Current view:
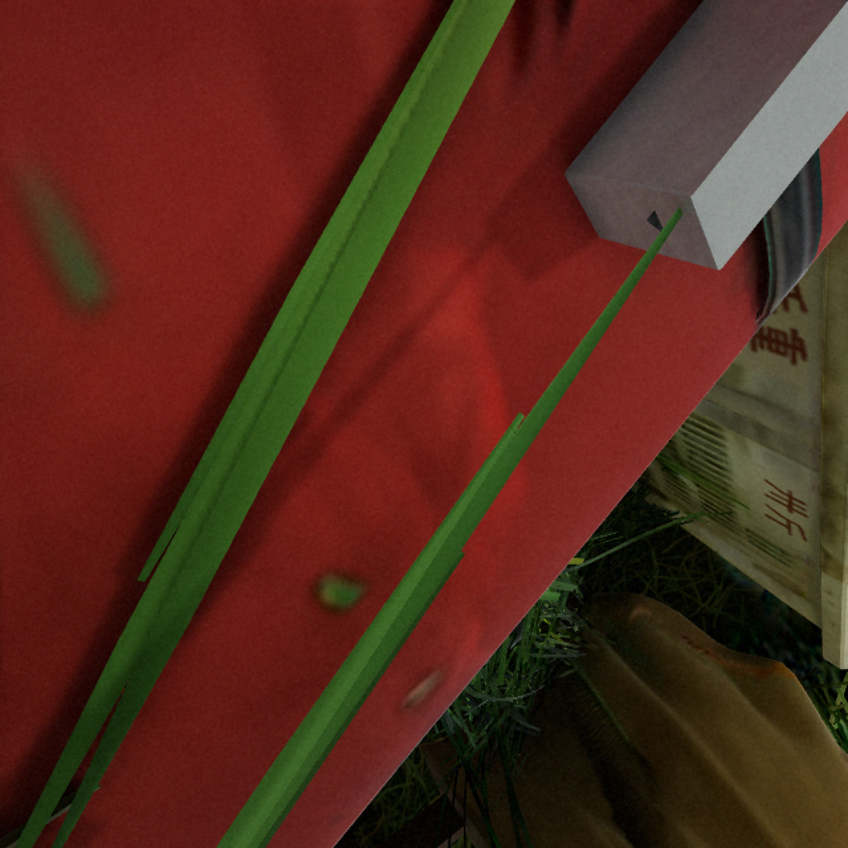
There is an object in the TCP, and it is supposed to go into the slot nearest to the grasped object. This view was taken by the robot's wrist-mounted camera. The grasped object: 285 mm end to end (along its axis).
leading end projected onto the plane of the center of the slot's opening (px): (681, 207)
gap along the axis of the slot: 0.5 mm
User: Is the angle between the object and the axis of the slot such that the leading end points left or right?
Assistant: left
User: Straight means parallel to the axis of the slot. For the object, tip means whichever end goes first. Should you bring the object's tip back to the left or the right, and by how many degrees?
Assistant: The right, 3.5°
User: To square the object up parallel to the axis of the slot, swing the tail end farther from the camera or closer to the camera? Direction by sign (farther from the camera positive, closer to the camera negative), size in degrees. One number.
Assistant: 3.4
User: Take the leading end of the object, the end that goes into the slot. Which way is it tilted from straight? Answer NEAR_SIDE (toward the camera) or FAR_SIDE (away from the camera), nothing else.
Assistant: FAR_SIDE
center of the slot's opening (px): (653, 221)
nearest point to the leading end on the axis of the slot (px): (651, 223)
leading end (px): (680, 209)
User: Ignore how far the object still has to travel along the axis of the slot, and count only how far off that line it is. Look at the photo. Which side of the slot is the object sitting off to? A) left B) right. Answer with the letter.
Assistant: B
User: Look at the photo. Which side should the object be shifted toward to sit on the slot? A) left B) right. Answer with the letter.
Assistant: A
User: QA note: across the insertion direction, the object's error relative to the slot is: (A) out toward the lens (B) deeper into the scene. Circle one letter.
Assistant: A
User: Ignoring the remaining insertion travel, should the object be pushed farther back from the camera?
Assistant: Yes.
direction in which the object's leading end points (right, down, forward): [0.58, -0.81, 0.06]
